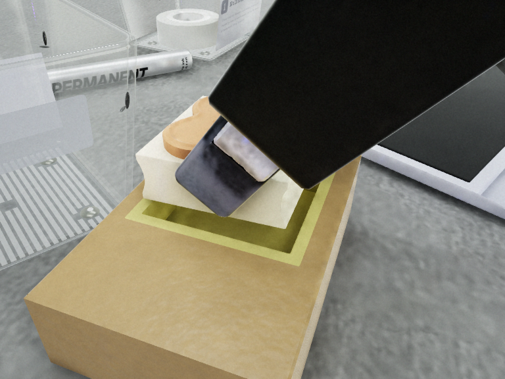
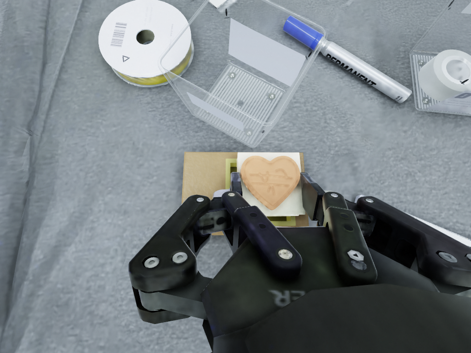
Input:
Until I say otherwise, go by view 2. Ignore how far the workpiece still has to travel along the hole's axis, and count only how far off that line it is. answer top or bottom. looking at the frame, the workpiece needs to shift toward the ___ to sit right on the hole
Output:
bottom
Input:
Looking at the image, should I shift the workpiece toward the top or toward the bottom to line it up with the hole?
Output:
Shift it toward the bottom of the image.
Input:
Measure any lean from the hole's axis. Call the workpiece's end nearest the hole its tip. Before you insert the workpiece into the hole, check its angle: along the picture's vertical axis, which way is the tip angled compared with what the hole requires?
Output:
Down
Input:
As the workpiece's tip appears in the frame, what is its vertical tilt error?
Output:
Tip tilted down
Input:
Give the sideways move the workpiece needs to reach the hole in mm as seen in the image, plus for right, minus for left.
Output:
-5.7 mm
